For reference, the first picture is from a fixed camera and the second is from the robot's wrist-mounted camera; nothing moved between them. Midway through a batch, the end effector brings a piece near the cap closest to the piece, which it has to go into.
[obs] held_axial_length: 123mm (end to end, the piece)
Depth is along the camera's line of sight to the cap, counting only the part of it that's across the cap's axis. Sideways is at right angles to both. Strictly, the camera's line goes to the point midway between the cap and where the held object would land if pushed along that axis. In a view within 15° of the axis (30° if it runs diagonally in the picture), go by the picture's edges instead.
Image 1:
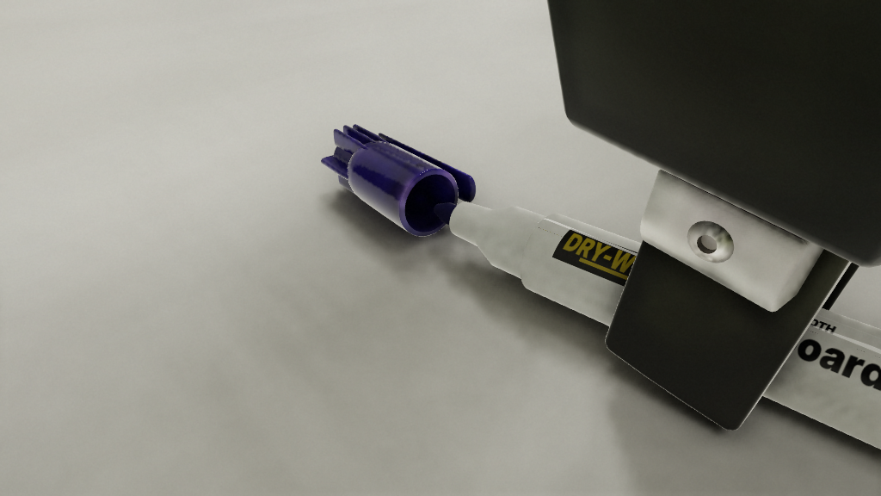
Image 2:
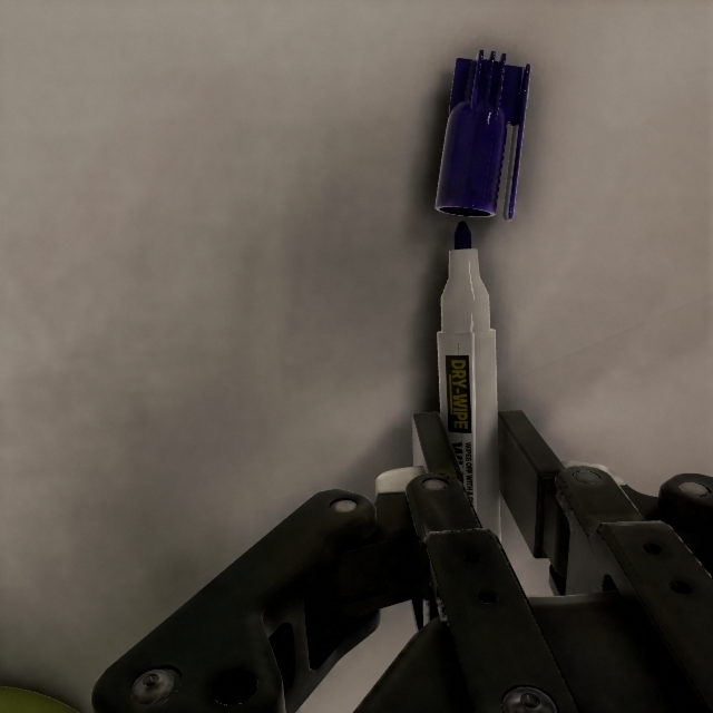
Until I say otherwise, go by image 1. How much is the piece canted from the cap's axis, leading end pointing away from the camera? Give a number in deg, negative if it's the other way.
-8
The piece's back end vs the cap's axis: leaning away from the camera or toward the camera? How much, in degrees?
Away, 8°
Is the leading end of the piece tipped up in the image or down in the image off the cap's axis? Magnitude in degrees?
Down, 6°
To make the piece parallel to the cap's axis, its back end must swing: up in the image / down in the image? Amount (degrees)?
Down, 6°
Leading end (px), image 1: (435, 207)
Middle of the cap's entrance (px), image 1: (430, 203)
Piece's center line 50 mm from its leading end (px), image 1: (652, 295)
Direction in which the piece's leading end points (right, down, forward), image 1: [-0.72, -0.33, 0.61]
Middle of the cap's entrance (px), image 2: (464, 211)
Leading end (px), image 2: (462, 220)
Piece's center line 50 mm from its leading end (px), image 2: (468, 411)
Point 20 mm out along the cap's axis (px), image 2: (453, 289)
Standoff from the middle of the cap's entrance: 2.3 mm
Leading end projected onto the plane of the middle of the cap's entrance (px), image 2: (463, 211)
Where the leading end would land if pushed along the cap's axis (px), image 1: (428, 204)
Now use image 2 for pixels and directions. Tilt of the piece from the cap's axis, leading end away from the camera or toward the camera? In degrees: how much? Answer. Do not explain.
Toward, 2°
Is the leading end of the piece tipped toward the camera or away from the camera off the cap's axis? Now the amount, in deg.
Toward, 2°
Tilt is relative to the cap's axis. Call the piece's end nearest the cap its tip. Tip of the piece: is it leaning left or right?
Left.
